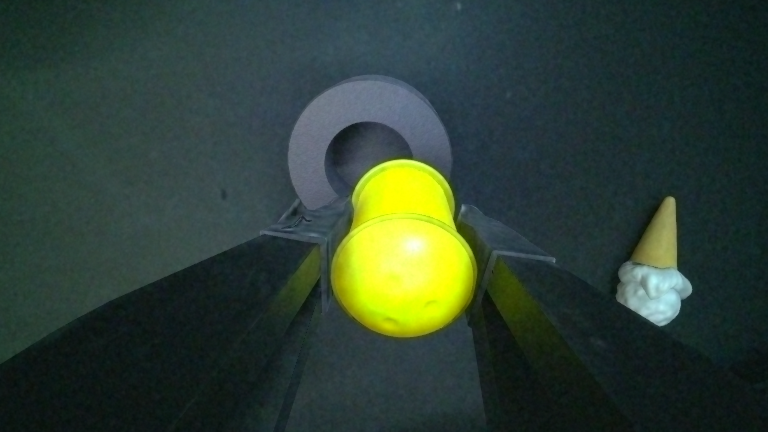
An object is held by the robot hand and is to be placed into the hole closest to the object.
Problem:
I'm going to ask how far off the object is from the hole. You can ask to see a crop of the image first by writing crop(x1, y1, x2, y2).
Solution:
crop(250, 40, 590, 380)
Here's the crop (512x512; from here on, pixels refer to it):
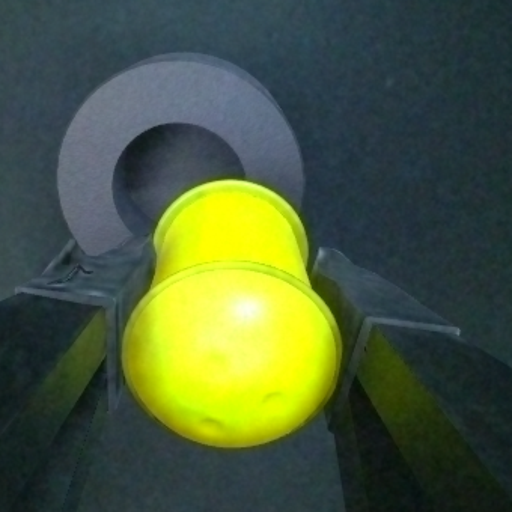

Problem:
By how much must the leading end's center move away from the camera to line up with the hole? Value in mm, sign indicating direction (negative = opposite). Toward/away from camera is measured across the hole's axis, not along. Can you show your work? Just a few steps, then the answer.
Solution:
Leading end at [229, 254], hole at [179, 191]
Gap along the axis ≈ 29.6 mm
Pushed straight in, it lands at [228, 210]
Its miss has a component of 13.1 px away from the camera
Scale that way ≈ 3.54 px/mm
Offset = 13.1 / 3.54 = 3.7 mm
Final answer: -3.7

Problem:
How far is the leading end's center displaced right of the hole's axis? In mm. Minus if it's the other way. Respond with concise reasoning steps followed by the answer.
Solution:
Leading end at [229, 254], hole at [179, 191]
Gap along the axis ≈ 29.6 mm
Pushed straight in, it lands at [228, 210]
Its miss has a component of 50.6 px right
Scale that way ≈ 3.7 px/mm
Offset = 50.6 / 3.7 = 13.7 mm
Final answer: 13.7

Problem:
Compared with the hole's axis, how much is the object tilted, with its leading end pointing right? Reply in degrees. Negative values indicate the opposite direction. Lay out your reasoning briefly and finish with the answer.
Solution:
Leading end at [229, 254]
30 mm back along its center line: [230, 324]
If it were straight, that would be at [231, 325]
The difference has a component of 0.9 px left
At about 5.89 px/mm, that's 0.9 / 5.89 = 0.2 mm
Its rear end leans asin(0.2 / 30) = 0° that way
Final answer: 0

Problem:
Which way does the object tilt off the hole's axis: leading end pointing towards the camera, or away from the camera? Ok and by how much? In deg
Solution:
Away, 1°

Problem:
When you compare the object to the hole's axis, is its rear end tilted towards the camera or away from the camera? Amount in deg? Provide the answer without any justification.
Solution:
Towards, 1°
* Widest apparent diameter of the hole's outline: 136 px
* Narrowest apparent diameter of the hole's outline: 130 px
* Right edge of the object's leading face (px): [306, 262]
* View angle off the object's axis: 23°
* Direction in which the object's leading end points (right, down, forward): [0.04, -0.41, 0.91]
